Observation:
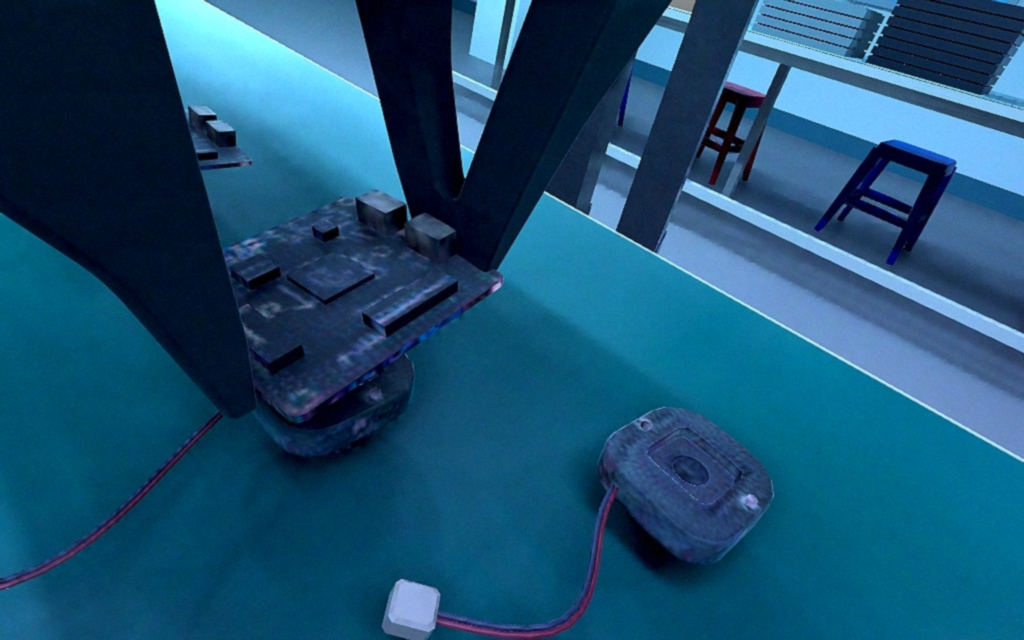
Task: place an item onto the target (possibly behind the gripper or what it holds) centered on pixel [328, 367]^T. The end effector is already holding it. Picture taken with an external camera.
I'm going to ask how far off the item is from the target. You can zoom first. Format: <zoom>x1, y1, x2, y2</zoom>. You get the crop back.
<zoom>90, 90, 640, 640</zoom>
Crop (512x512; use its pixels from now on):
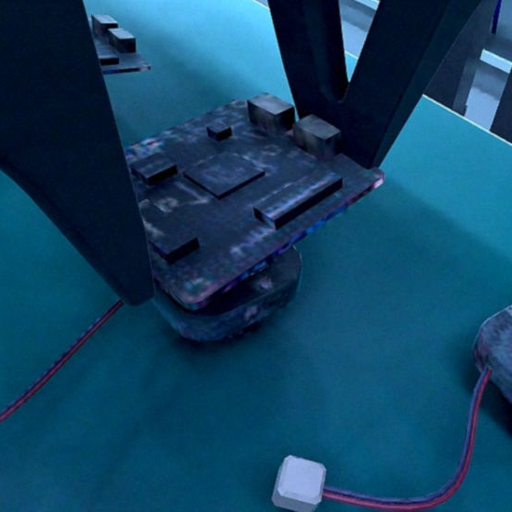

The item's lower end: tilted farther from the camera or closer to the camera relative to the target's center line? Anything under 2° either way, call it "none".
farther

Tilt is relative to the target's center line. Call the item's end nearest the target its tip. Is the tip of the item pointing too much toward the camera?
No

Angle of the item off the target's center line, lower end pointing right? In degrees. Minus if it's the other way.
10

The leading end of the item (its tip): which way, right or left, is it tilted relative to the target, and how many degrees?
Right, 10°

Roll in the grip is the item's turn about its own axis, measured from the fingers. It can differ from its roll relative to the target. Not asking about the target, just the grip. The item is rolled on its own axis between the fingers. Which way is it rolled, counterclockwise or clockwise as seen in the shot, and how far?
Counterclockwise, 6°

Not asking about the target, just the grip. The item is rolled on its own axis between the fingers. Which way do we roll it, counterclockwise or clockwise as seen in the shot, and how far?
Clockwise, 6°

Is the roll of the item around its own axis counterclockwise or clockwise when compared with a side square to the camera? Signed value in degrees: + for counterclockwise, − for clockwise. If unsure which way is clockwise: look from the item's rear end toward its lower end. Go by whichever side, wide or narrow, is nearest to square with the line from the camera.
31

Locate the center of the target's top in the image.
(222, 258)

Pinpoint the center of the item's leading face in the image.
(224, 186)

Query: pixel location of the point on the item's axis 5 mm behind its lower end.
(219, 161)

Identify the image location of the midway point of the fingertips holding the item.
(245, 216)

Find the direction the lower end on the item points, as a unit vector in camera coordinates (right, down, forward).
[-0.05, 0.77, 0.64]

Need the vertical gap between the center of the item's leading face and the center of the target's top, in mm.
15 mm

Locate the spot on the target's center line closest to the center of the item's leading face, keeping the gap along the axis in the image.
(224, 187)

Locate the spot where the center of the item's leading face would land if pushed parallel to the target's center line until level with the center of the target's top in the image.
(222, 257)
